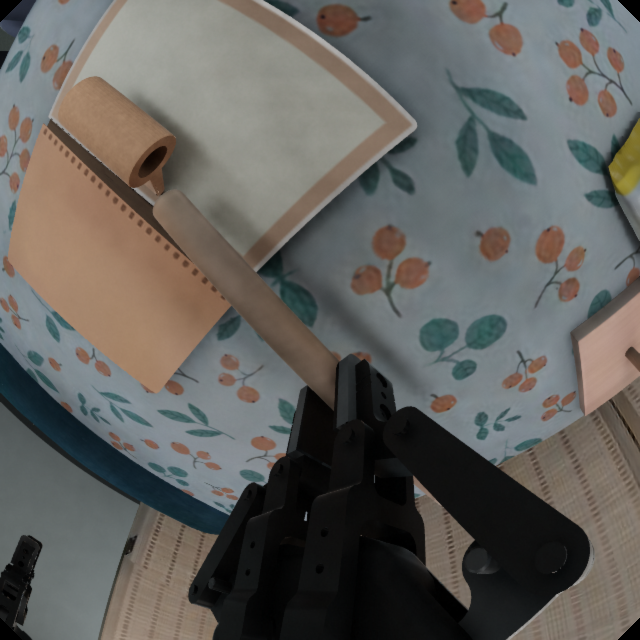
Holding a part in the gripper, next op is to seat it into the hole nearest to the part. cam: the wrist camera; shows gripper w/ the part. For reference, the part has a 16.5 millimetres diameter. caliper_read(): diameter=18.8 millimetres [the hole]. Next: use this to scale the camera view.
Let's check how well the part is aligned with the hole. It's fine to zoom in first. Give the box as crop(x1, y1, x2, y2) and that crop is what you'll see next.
crop(90, 90, 290, 290)
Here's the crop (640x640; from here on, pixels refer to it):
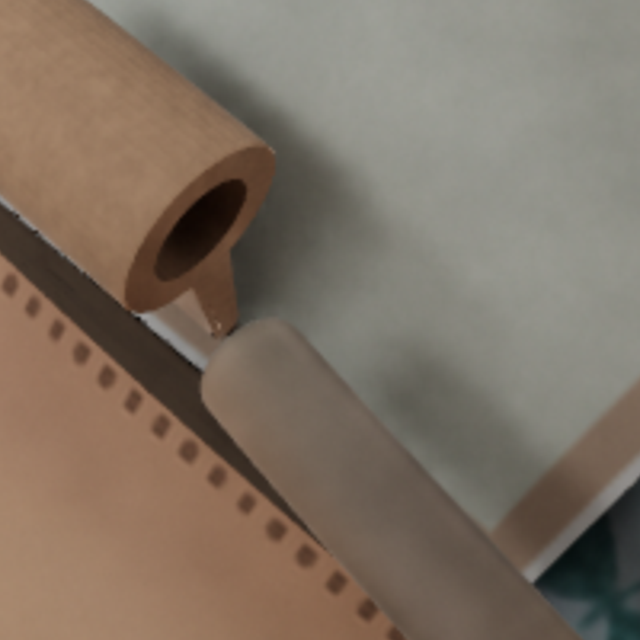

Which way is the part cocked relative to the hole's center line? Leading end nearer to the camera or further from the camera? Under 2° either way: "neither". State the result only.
Further

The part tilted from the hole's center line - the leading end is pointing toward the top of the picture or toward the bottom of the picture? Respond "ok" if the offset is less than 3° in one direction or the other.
Up

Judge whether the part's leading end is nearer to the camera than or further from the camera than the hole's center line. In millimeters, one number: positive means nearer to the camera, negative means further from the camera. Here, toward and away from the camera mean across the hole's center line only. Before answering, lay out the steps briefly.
Leading end at [235, 349], hole at [201, 230]
Gap along the axis ≈ 18.6 mm
Pushed straight in, it lands at [149, 273]
Its miss has a component of 11.1 px nearer to the camera
Scale that way ≈ 2.49 px/mm
Offset = 11.1 / 2.49 = 4.5 mm
=> 4.5

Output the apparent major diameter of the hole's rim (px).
130 px

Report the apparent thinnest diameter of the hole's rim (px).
45 px

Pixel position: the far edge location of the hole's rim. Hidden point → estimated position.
[216, 246]

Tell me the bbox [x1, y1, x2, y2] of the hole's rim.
[154, 179, 246, 281]

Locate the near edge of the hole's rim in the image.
[184, 213]

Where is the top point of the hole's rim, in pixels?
[245, 182]

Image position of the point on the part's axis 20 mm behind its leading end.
[316, 442]

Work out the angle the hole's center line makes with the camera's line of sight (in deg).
67°

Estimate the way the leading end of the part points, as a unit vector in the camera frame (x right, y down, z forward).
[-0.68, -0.73, -0.10]

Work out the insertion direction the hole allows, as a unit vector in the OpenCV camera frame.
[-0.71, -0.61, -0.36]

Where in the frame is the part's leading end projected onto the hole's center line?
[286, 303]

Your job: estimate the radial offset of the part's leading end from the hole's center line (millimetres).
10.5 mm
